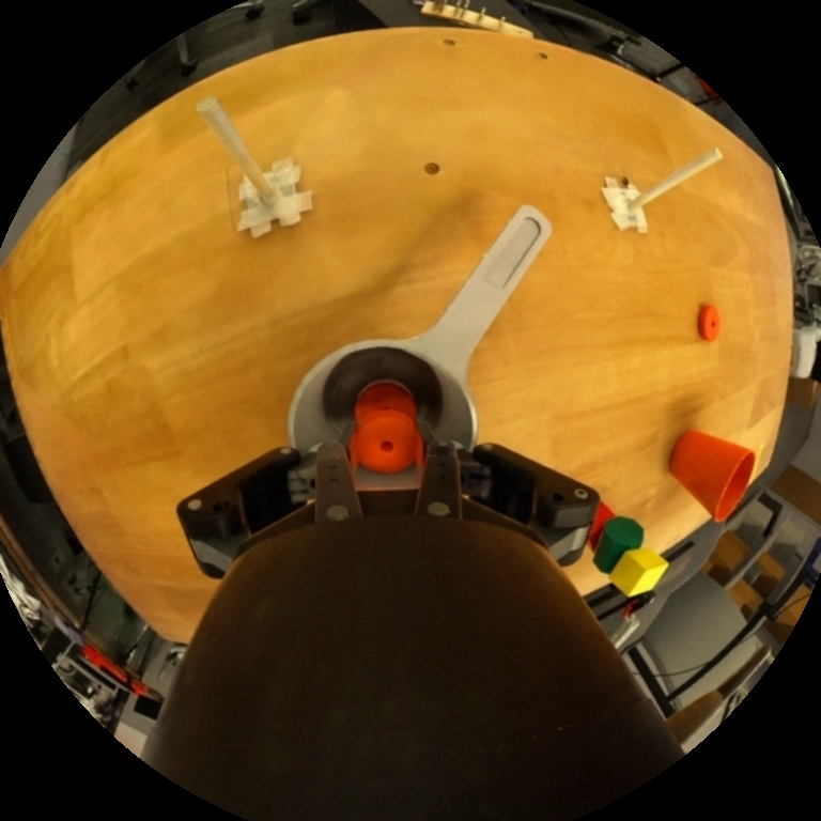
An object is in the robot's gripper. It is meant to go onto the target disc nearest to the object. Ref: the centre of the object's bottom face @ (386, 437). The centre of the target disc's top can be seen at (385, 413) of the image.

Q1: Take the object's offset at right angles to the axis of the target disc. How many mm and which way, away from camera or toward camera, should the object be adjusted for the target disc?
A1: 12.2 mm toward the camera.

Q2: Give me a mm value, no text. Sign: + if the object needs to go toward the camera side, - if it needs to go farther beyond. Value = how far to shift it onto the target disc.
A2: 12.2

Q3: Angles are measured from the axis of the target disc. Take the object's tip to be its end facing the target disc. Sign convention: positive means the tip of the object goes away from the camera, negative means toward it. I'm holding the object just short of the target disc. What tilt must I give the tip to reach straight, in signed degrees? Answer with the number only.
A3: 7

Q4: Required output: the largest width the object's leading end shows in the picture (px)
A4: 64 px

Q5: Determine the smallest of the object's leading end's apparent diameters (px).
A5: 54 px

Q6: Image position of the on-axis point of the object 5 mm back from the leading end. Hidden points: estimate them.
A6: (386, 442)

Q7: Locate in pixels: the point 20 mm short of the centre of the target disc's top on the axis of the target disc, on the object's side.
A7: (386, 426)

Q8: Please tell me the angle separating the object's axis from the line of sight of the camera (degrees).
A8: 30°

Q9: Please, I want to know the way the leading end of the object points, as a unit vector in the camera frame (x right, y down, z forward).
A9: [-0.09, -0.43, 0.90]

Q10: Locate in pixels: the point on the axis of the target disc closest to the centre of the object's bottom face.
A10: (385, 417)

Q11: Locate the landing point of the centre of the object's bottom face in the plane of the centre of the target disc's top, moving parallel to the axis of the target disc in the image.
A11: (385, 432)
